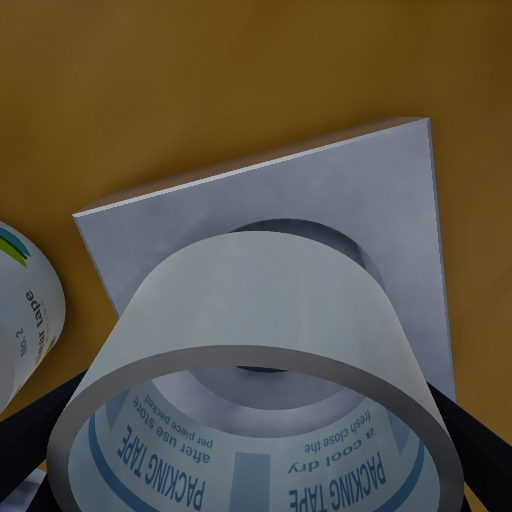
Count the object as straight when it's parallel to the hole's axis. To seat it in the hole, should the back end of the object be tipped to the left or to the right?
right

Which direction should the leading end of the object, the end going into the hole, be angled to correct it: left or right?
left

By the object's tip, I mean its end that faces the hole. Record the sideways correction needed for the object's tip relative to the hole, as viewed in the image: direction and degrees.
Left, 7°

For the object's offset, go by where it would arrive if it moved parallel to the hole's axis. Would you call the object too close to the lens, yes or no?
Yes

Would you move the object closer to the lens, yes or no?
No

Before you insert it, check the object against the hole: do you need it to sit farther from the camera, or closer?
Farther

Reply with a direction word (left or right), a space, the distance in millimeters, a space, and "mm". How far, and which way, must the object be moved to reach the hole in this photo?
right 9 mm

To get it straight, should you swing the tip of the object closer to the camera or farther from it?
farther

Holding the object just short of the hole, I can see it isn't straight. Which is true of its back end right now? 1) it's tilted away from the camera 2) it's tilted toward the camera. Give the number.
1

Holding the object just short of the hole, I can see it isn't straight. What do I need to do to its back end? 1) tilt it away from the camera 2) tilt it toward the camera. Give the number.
2
